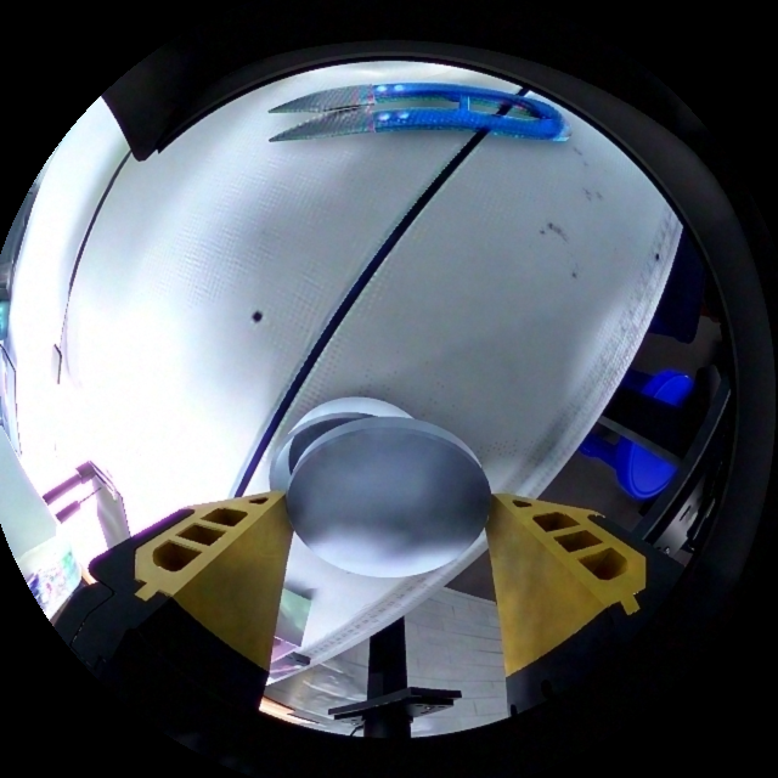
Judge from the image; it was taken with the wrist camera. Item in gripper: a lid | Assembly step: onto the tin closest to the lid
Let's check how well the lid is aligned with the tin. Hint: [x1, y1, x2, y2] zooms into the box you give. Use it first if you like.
[200, 290, 570, 660]
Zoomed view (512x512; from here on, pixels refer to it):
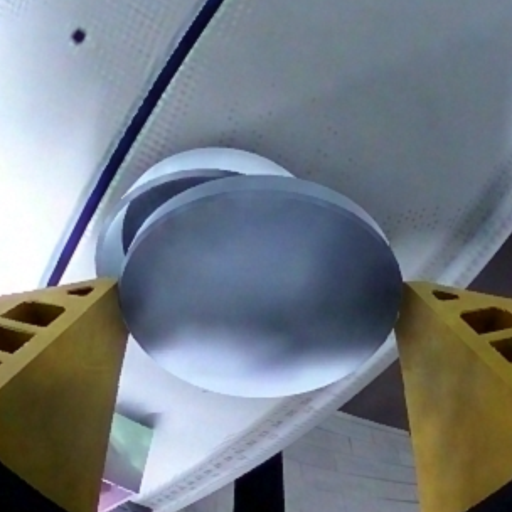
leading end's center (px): x=260, y=298
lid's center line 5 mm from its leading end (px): x=260, y=312
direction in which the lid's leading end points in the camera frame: [0.00, -0.32, 0.95]
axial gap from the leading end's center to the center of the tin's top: 4.5 mm
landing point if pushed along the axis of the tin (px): x=260, y=288
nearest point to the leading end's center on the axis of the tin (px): x=210, y=296
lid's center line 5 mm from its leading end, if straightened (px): x=260, y=310
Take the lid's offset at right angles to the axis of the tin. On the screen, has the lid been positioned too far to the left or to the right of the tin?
It has been positioned too far to the right.
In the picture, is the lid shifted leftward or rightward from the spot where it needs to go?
It's shifted rightward.
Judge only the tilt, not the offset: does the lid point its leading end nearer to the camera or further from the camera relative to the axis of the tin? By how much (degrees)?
nearer, 5°
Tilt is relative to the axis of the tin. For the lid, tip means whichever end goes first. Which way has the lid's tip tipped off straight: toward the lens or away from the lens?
Toward the lens, by 5°.
